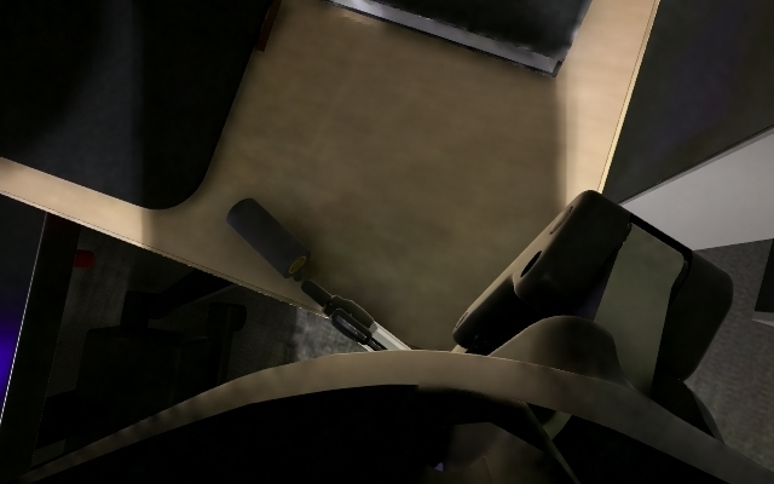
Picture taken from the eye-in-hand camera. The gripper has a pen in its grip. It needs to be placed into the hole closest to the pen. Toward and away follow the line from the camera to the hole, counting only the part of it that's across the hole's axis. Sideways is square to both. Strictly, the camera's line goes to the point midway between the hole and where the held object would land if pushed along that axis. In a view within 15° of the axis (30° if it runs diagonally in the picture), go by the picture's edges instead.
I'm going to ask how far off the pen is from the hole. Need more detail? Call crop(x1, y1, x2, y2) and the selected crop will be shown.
crop(250, 220, 380, 350)
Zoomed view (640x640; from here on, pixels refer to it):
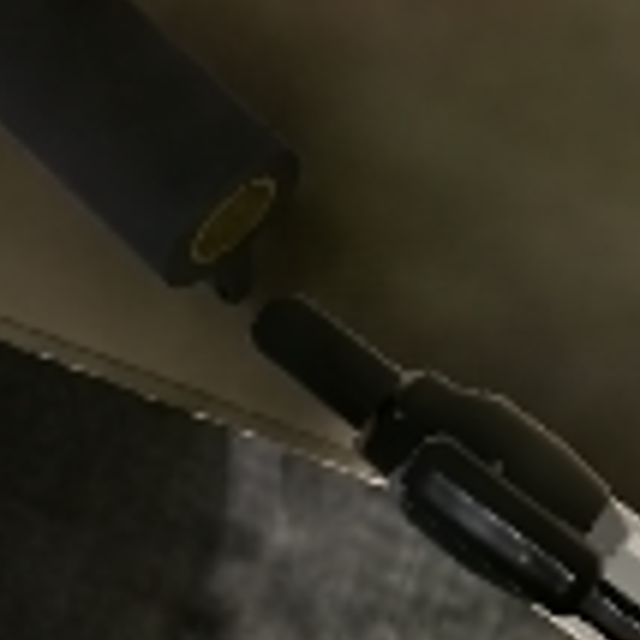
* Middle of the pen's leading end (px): [263, 311]
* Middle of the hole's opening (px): [234, 220]
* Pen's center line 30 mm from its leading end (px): [546, 529]
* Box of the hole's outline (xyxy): [196, 183, 270, 256]
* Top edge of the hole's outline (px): [269, 185]
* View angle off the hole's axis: 70 deg
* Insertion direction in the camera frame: [-0.74, -0.64, 0.21]
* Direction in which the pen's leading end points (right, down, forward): [-0.80, -0.59, 0.08]
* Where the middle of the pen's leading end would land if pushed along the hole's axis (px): [208, 258]

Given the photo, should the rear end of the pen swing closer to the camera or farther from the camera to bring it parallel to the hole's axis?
Closer

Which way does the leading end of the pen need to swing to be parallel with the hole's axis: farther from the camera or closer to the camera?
Farther

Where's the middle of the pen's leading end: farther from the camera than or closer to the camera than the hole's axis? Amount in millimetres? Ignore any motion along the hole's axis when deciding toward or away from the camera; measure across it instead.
Farther, 2 mm

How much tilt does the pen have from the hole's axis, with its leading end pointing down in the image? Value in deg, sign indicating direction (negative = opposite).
6

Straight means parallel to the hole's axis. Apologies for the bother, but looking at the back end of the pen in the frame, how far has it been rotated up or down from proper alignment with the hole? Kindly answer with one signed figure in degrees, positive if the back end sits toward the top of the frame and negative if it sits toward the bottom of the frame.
+6°

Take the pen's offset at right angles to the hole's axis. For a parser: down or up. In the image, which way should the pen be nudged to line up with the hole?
up
